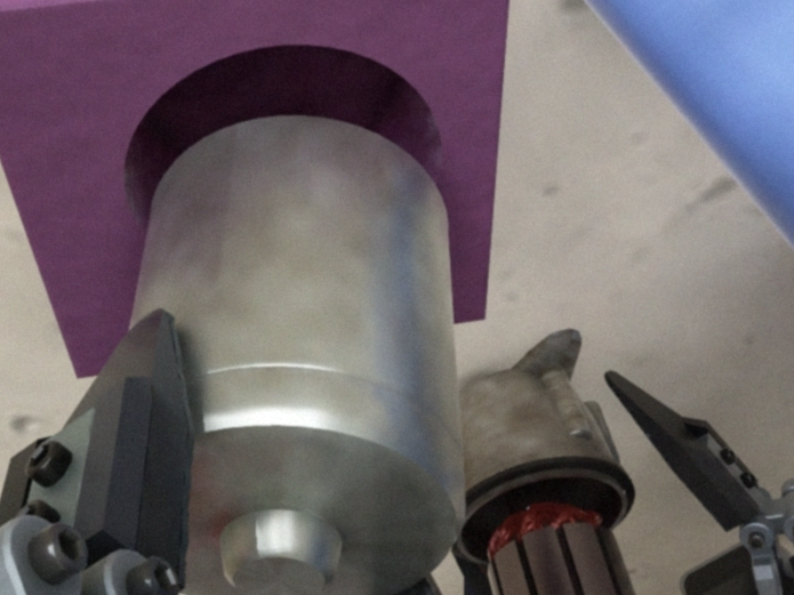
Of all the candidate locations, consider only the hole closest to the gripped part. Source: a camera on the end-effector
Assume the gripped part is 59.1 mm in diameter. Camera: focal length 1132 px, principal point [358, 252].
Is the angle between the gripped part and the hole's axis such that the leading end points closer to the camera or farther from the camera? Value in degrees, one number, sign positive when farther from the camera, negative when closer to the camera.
2.1
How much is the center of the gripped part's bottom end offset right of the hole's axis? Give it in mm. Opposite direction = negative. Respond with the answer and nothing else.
0.8
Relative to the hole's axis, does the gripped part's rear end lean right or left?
Left
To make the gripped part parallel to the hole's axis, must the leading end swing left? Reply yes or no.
Yes
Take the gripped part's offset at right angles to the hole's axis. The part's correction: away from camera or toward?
Toward the camera.
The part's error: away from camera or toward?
Away from the camera.
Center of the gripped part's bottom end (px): [299, 231]
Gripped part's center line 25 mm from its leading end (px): [294, 325]
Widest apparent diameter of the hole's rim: 320 px
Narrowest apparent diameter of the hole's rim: 236 px
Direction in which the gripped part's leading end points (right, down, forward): [0.00, -0.71, 0.71]
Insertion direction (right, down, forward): [-0.16, -0.72, 0.68]
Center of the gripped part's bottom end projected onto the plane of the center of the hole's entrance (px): [296, 213]
